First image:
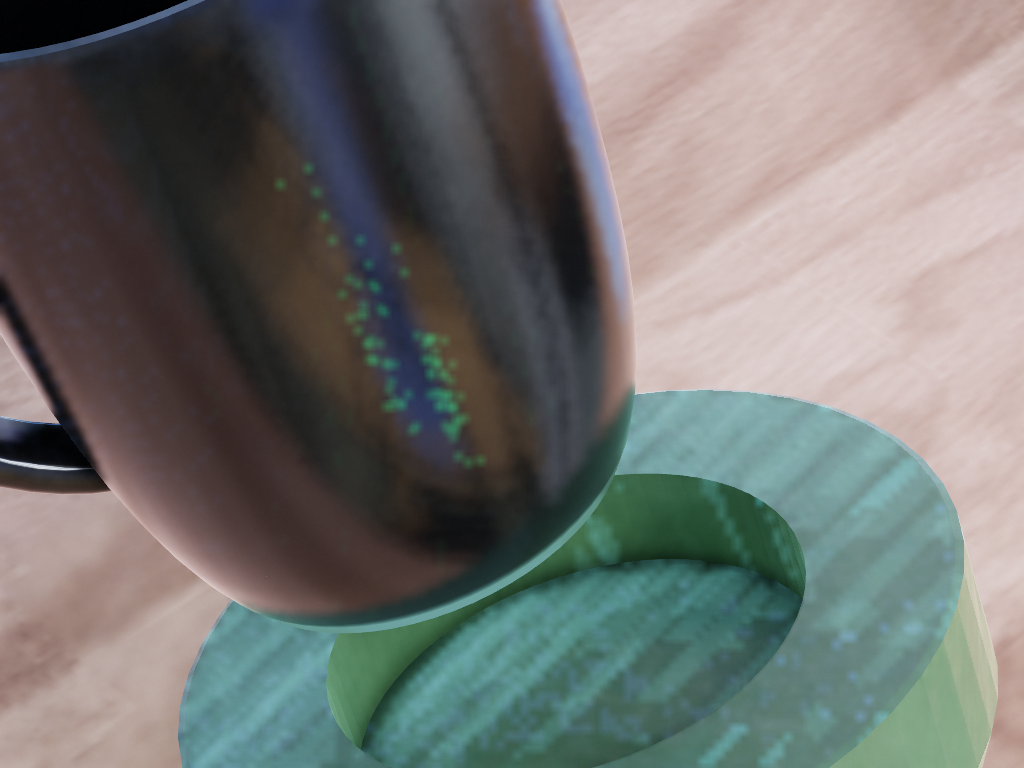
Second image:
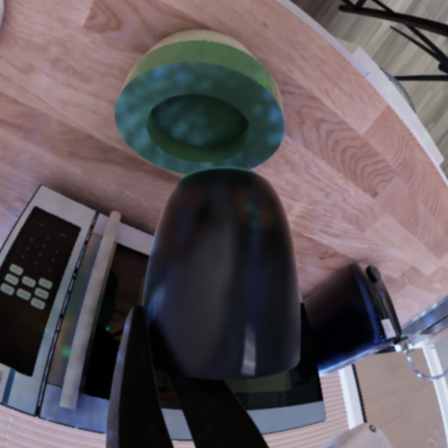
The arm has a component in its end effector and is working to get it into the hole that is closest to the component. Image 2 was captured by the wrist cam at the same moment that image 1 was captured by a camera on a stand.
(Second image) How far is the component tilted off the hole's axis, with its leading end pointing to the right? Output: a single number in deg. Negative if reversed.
-3
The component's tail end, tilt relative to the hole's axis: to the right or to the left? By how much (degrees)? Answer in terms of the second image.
3° right
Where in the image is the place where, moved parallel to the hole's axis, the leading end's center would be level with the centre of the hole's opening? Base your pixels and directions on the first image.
[503, 714]
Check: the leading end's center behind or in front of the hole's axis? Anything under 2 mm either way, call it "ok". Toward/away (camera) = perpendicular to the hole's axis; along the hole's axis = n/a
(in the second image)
behind
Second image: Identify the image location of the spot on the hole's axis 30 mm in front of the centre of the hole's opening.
[192, 170]
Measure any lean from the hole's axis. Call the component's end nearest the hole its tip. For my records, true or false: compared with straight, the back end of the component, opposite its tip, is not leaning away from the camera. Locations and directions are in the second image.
False
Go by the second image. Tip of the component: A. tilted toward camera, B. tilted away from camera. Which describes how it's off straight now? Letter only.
A
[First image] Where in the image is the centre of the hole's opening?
[563, 621]
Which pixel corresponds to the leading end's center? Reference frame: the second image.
[224, 188]
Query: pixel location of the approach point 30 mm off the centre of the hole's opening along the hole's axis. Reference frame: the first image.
[507, 454]
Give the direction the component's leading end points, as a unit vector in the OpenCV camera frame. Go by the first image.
[0.34, 0.78, 0.53]
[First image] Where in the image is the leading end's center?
[425, 494]
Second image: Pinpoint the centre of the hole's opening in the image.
[197, 133]
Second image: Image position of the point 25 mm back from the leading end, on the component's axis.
[223, 227]
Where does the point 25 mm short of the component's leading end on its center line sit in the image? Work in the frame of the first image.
[360, 350]
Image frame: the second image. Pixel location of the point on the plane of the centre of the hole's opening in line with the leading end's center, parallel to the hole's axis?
[227, 139]
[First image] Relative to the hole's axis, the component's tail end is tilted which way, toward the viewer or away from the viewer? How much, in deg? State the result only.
2° toward
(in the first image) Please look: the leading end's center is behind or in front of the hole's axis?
in front
